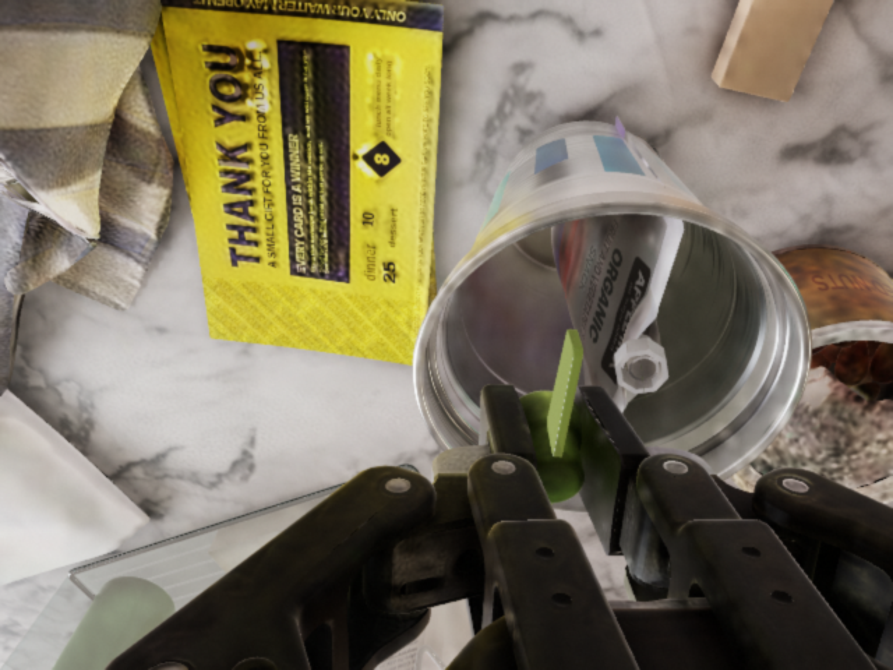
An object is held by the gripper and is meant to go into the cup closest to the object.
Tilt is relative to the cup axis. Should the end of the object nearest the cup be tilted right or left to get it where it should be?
right
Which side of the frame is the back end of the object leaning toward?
Right
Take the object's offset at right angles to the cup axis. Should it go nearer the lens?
No
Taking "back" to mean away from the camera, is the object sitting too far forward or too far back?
too far forward
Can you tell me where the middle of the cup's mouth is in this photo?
x=603, y=382
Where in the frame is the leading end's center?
x=541, y=416
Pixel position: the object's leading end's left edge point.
x=504, y=420
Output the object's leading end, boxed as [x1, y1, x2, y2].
[504, 386, 578, 444]
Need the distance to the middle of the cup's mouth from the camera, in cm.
18.9 cm
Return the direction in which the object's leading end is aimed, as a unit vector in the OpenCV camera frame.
[0.00, -0.54, 0.84]
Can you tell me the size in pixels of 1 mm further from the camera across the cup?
3.2
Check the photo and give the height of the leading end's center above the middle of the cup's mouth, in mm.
19.0 mm
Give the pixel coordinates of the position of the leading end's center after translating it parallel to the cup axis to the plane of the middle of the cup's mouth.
x=541, y=369
